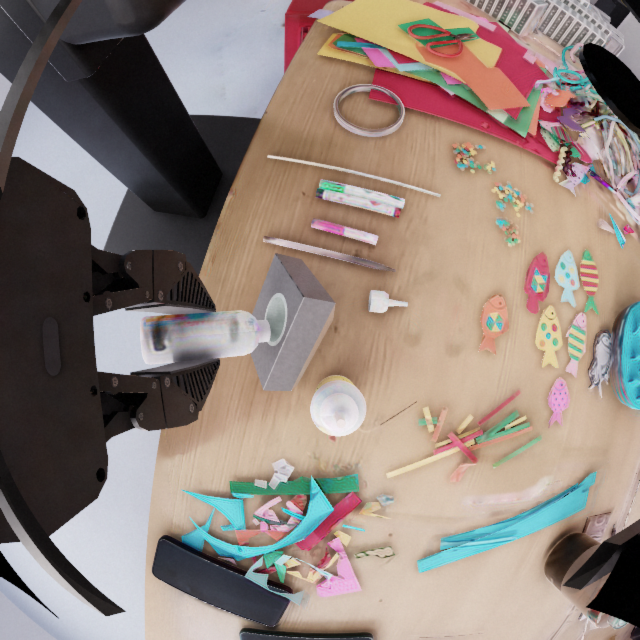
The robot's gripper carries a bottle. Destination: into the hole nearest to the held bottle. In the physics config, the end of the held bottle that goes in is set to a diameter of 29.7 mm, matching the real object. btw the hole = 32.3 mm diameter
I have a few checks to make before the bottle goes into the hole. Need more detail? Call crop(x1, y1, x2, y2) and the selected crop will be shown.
crop(130, 240, 330, 440)
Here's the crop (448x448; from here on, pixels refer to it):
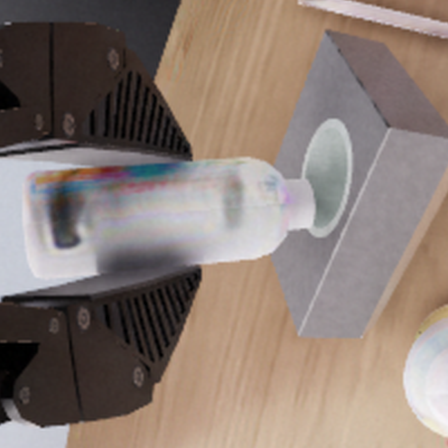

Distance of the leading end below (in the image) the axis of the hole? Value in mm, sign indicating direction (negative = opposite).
9

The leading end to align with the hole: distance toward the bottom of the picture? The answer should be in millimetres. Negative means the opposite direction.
-9

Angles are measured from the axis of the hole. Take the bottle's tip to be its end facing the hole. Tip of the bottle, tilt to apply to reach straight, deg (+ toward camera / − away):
-4°

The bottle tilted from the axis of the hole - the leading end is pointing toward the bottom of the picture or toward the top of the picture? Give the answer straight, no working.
up

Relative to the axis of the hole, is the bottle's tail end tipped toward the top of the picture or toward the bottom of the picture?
down

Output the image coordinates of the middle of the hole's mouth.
[324, 177]

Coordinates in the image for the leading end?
[306, 203]

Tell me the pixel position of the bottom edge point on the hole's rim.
[318, 228]

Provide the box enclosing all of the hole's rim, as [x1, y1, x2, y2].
[303, 127, 347, 228]

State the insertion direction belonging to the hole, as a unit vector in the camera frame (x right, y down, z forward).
[0.83, 0.12, 0.54]

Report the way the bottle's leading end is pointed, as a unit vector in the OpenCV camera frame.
[0.88, -0.07, 0.47]

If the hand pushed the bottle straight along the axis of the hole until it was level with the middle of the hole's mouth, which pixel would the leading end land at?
[322, 205]

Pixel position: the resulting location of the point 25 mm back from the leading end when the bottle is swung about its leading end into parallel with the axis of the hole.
[231, 194]
